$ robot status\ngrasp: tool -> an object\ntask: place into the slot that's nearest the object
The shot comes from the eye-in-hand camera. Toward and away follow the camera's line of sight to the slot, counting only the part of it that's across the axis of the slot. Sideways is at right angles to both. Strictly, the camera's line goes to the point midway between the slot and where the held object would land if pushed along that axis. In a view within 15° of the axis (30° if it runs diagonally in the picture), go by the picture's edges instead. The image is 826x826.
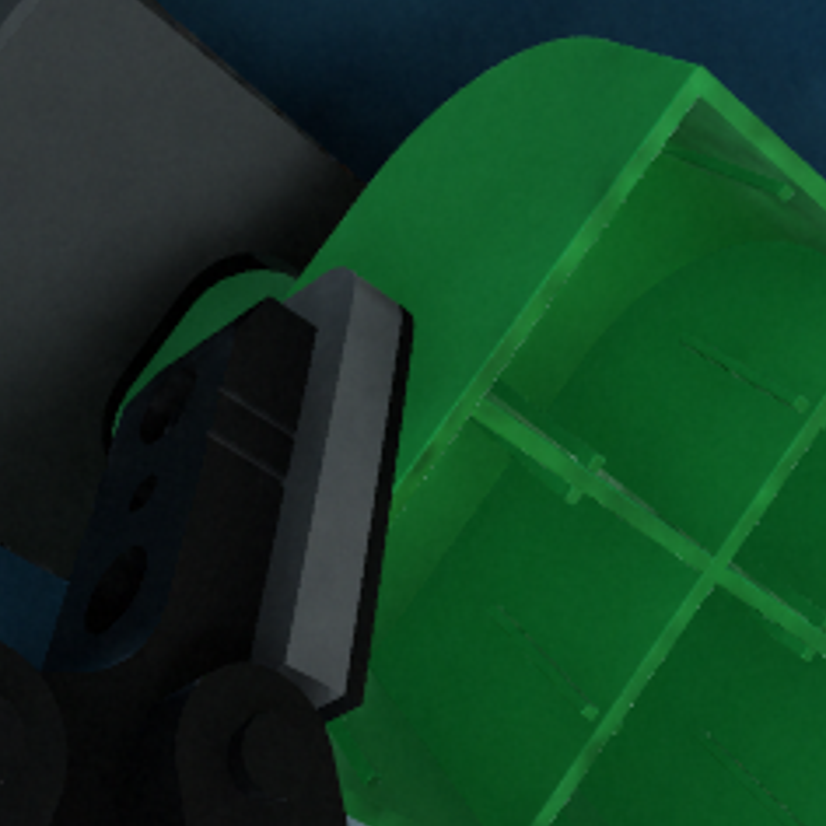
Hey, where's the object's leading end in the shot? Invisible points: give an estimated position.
(366, 475)
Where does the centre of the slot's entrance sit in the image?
(344, 462)
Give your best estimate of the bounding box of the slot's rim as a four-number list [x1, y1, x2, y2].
[101, 252, 542, 646]
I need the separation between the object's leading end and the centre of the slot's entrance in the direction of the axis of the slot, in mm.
5.2 mm
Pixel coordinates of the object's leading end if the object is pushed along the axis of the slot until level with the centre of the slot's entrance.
(344, 461)
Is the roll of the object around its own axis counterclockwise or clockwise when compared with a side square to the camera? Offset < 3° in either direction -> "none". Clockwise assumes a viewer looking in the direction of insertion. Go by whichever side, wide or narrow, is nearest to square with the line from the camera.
counterclockwise
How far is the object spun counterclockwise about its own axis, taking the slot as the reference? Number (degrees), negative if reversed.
2
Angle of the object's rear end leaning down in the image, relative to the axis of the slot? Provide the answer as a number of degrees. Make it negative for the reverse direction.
7
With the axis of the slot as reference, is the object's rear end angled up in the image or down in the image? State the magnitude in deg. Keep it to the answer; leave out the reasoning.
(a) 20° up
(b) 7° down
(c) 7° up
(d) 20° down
b
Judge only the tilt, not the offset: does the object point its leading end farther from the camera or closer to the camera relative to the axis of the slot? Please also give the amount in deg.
farther, 7°
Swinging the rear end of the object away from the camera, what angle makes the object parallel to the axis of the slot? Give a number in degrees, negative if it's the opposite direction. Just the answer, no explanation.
7
